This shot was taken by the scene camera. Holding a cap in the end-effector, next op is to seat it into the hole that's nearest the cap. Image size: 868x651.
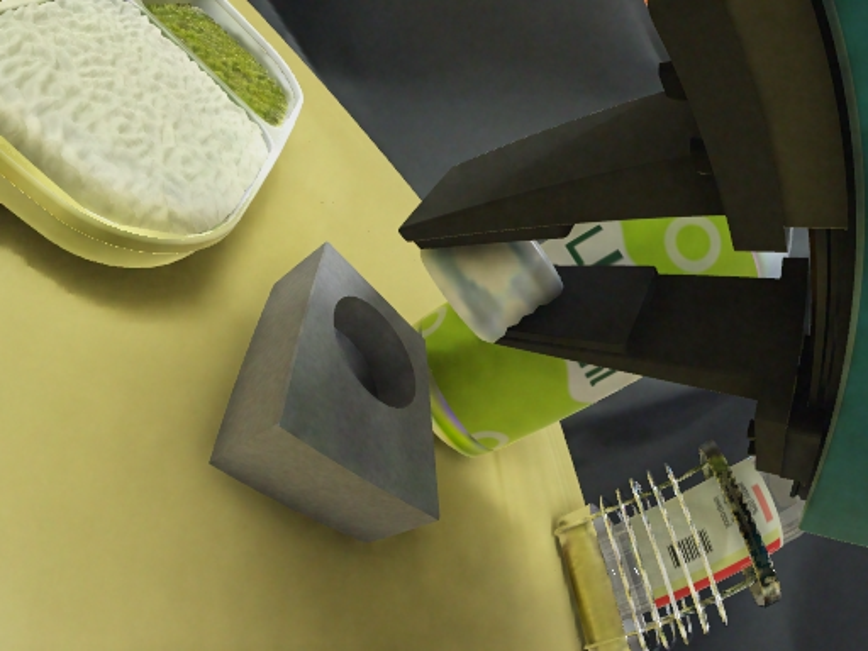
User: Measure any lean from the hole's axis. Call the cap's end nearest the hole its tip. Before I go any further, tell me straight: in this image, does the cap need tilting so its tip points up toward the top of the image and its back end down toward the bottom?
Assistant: Yes

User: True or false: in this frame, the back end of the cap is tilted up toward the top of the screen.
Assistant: True

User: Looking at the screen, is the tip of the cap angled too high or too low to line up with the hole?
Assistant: Too low

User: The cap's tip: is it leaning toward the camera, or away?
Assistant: toward

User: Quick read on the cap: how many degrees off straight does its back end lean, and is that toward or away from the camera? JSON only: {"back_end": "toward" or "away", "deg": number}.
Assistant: {"back_end": "away", "deg": 7.2}

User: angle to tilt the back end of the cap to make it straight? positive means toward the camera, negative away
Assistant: +7.2°

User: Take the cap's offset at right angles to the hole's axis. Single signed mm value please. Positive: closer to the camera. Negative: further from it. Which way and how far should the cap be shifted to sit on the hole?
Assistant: 4

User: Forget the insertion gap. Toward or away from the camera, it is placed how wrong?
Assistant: Too far away from the camera

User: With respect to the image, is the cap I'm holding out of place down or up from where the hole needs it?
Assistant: up

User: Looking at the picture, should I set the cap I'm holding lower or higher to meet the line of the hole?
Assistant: lower

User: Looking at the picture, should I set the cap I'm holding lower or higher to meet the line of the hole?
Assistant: lower
